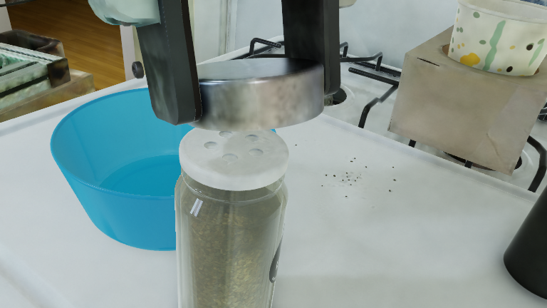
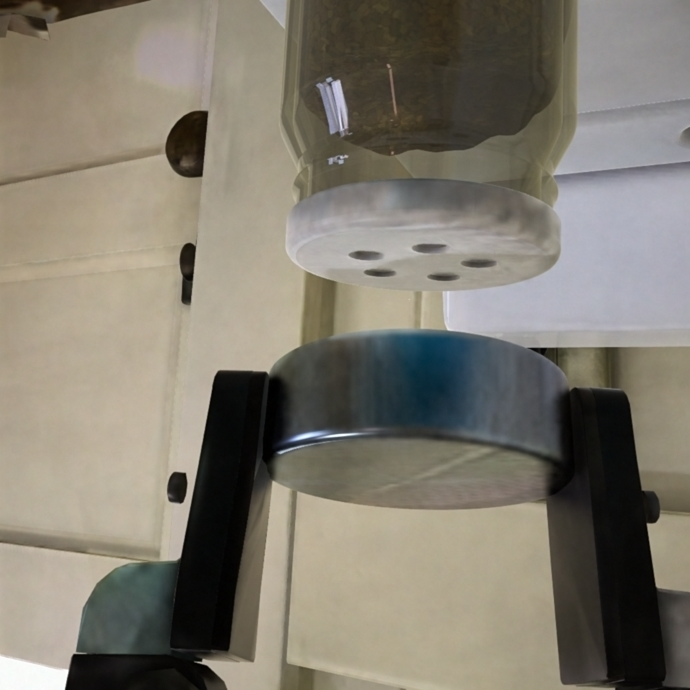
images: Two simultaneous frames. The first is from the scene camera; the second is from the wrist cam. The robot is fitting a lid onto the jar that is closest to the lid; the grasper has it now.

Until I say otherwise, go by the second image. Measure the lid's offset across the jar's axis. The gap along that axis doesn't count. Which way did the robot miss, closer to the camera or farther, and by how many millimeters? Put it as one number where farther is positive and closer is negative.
+8.8 mm
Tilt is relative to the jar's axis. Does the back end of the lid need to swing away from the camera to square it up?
Yes
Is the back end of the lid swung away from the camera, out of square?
No
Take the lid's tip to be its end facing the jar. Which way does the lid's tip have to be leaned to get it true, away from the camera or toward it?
Toward
